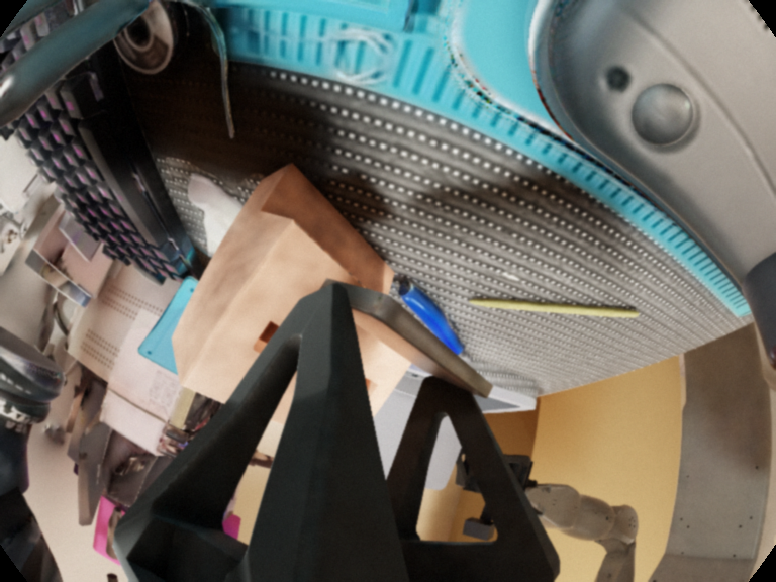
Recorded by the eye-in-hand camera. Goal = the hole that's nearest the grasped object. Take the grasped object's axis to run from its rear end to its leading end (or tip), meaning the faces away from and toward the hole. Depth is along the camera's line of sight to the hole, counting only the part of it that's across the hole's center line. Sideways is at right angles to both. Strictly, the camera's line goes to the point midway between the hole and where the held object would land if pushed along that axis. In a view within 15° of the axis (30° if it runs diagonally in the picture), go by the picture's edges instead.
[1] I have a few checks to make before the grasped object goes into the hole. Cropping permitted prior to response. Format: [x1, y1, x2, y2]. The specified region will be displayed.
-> [210, 150, 590, 530]
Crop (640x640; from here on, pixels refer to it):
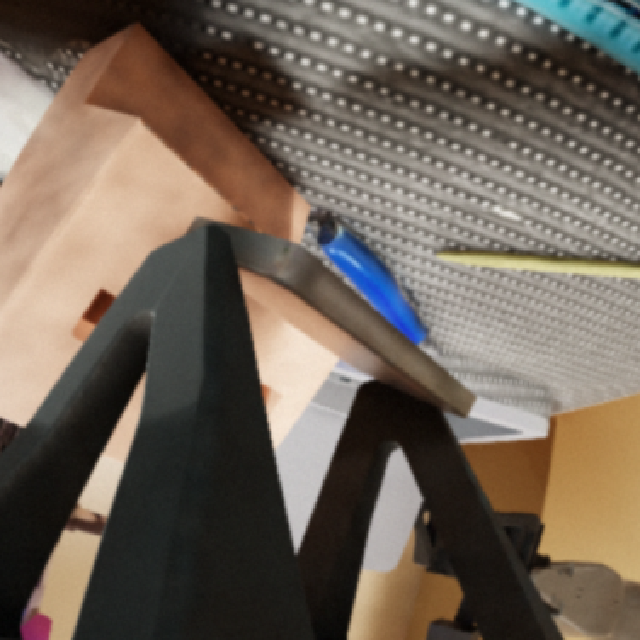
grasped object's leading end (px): (286, 308)
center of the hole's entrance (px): (192, 371)
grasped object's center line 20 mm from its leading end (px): (362, 339)
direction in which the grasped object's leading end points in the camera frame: [-0.63, -0.15, 0.76]
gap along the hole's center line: 0.0178 m
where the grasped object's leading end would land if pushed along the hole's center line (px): (234, 275)
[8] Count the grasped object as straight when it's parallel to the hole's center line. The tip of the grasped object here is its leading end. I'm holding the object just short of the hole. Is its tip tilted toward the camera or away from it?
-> Away from the camera.
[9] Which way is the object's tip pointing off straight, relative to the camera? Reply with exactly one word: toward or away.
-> away
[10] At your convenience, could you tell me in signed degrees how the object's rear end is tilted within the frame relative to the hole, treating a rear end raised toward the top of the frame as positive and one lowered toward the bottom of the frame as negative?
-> +5°
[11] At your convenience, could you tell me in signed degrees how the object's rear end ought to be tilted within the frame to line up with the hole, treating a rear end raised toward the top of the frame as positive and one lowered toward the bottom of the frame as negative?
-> -5°
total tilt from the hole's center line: 9°
